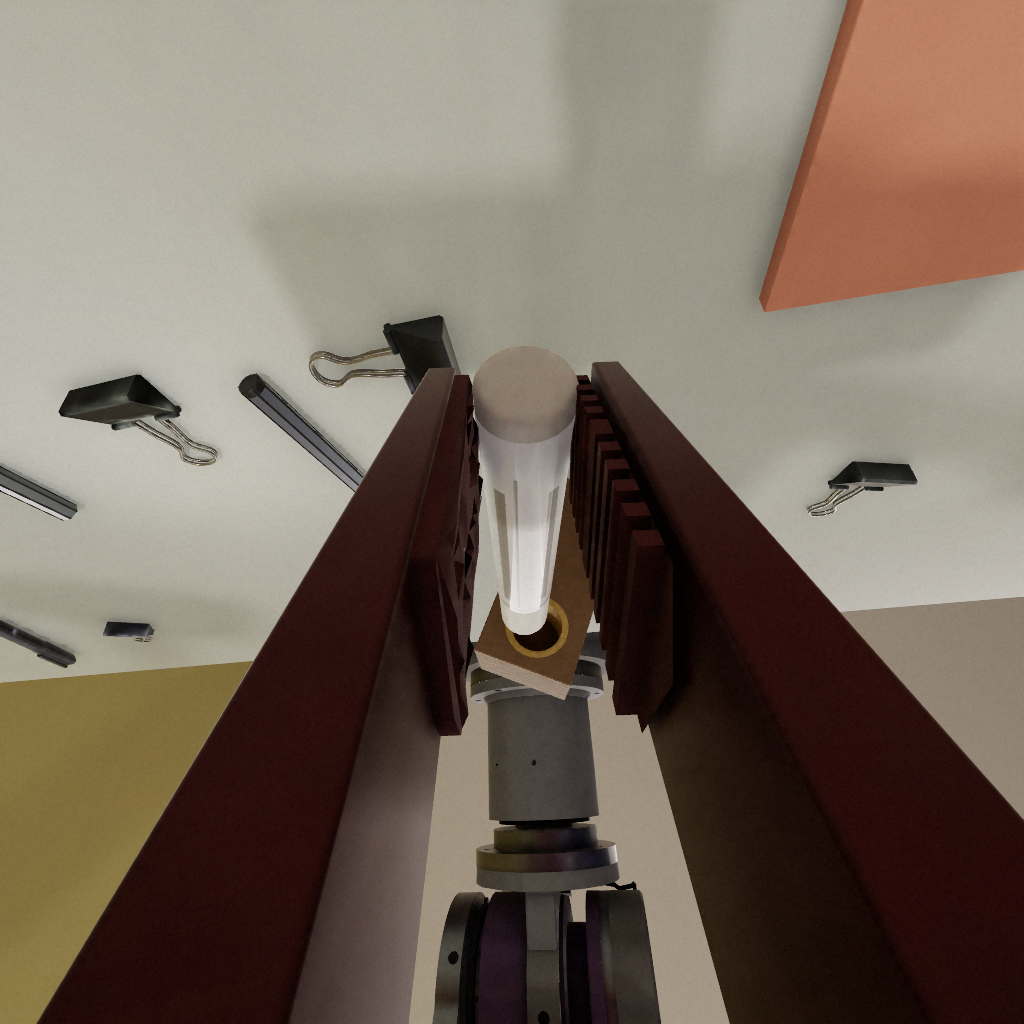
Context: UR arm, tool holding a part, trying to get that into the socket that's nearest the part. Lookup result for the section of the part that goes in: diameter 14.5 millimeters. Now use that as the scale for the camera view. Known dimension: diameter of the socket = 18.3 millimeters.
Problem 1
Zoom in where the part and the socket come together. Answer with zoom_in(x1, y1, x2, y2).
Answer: zoom_in(420, 550, 580, 710)
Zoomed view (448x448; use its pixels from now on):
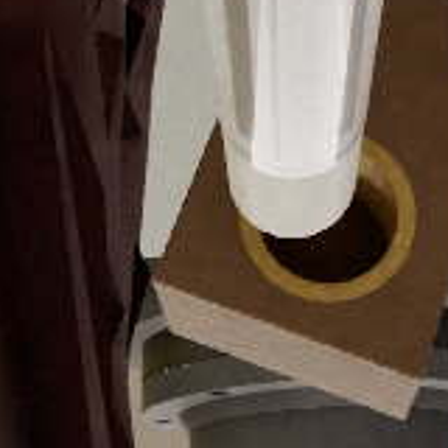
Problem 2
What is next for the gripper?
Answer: Move the part 4.4 mm right and 2.7 mm away from the camera. Then push it straight in.
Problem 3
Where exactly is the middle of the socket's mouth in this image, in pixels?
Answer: (327, 212)
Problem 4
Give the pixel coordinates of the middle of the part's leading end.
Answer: (292, 176)
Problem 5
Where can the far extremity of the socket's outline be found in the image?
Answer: (329, 143)
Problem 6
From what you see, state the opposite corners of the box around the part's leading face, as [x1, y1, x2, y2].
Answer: [228, 115, 355, 240]
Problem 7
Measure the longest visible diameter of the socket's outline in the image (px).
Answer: 143 px
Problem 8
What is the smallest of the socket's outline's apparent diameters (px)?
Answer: 138 px
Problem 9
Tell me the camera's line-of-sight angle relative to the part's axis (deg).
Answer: 17°
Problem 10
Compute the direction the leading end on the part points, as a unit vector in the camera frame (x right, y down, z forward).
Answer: [0.02, 0.47, 0.88]
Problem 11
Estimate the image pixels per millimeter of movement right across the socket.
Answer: 7.7
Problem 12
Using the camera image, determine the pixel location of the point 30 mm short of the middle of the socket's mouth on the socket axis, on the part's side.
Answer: (333, 135)
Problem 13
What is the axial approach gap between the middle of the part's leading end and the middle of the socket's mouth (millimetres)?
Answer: 22.9 mm
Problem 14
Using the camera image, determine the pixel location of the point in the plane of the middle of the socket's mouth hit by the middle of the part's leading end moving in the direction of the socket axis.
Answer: (292, 230)
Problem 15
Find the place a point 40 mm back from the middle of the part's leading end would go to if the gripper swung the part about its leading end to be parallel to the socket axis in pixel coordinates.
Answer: (291, 40)
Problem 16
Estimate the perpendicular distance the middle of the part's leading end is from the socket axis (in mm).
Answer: 5.2 mm
